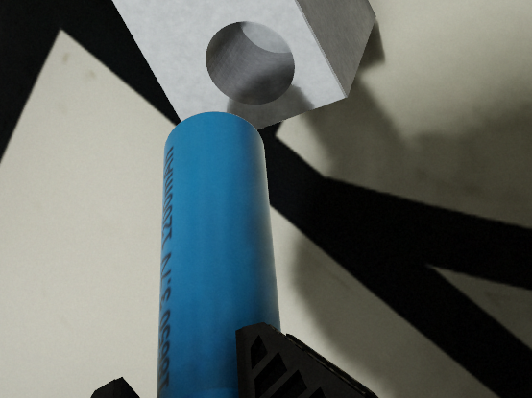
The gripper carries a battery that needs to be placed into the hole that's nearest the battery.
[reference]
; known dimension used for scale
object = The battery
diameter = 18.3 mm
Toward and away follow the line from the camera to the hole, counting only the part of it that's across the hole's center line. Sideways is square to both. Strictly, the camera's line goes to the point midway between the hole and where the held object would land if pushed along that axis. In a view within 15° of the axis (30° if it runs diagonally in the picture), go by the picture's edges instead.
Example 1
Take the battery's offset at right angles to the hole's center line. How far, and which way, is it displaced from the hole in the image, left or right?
2 mm right
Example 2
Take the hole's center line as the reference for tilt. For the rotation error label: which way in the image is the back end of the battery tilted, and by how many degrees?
Right, 18°
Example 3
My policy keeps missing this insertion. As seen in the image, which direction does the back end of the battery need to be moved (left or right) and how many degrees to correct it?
Left, 18 degrees
